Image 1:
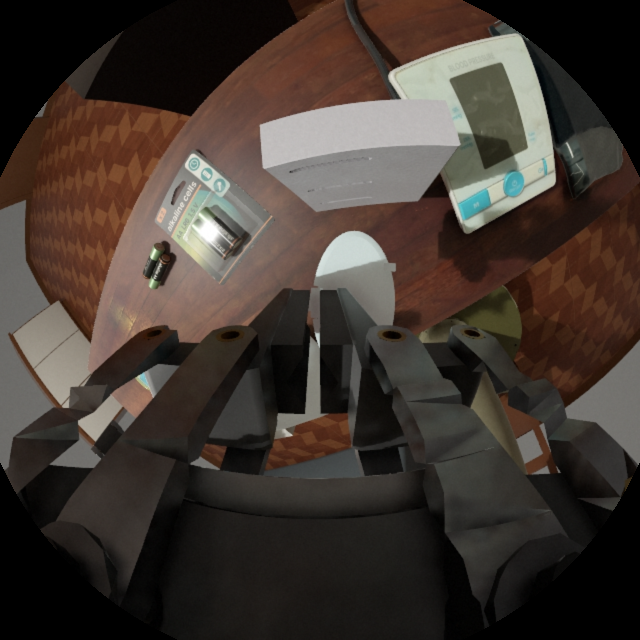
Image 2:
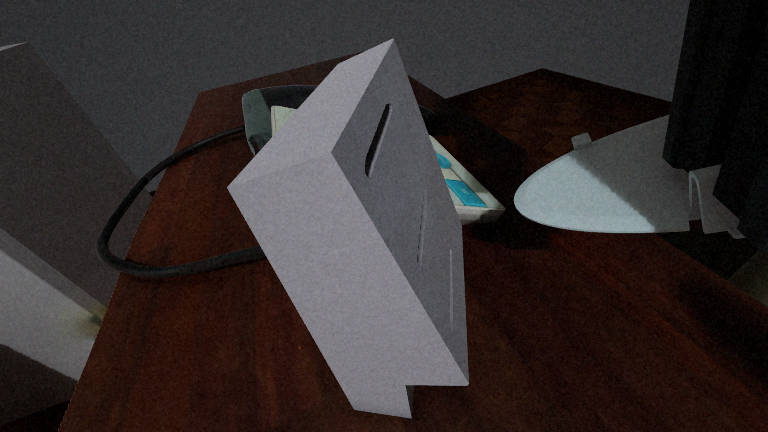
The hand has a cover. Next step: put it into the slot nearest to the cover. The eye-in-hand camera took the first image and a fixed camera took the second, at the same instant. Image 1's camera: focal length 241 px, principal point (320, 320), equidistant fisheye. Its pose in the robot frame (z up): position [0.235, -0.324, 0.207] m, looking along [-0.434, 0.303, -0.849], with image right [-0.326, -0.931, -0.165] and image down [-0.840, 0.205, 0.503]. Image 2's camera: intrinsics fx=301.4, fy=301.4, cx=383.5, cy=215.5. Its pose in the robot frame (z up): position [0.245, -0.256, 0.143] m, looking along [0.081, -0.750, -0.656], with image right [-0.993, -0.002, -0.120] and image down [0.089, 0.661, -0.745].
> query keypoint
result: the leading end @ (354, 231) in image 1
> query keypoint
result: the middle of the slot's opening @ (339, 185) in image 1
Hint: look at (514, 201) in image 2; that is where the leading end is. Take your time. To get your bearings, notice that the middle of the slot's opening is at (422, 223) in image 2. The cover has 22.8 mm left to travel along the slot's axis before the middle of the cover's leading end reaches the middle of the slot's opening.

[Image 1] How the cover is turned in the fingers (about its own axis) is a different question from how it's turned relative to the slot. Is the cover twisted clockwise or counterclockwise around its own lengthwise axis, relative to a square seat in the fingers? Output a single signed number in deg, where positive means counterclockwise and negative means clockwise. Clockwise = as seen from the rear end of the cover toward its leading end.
7

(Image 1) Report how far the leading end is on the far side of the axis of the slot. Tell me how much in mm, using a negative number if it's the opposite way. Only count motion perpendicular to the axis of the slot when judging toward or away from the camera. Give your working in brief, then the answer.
Image 1: leading end at (354, 231), slot at (339, 185)
Image 2: leading end at (514, 201), slot at (422, 223)
Let g be the gap along the axis, d the offset away from image 1's camera, and s the offset to the right in image 1
s ≈ 4.1 mm
In image 1 it looks 22.1 mm out along the axis: 0.95 g + 0.33 d - 0.01 s = 22.1
In image 2 it looks -1.1 mm across the axis (down is positive): 0.8 d - 0.61 s = -1.1
Solving: g = 22.7 mm, d = 1.8 mm
Answer: 1.8

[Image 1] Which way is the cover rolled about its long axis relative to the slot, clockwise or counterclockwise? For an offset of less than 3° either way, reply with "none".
clockwise

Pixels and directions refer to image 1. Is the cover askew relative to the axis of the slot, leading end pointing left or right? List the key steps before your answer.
Leading end at (354, 231)
20 mm back along its center line: (354, 272)
If it were straight, that would be at (359, 272)
The difference has a component of 5.4 px left
At about 2.14 px/mm, that's 5.4 / 2.14 = 2.5 mm
Its rear end leans asin(2.5 / 20) = 7° that way, so its leading end points right
Answer: right

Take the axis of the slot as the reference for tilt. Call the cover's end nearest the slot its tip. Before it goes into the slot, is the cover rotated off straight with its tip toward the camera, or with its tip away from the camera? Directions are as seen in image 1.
It's rotated with its tip away from the camera.

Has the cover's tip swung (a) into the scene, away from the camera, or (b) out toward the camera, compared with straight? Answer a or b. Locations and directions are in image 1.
a
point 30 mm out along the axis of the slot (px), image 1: (347, 246)
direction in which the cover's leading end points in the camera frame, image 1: [0.02, -0.99, -0.10]
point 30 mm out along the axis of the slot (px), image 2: (549, 198)
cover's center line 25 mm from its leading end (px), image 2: (642, 170)
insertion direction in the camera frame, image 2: [-0.90, 0.20, 0.38]
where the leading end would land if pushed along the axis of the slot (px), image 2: (426, 219)
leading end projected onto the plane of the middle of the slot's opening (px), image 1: (348, 185)
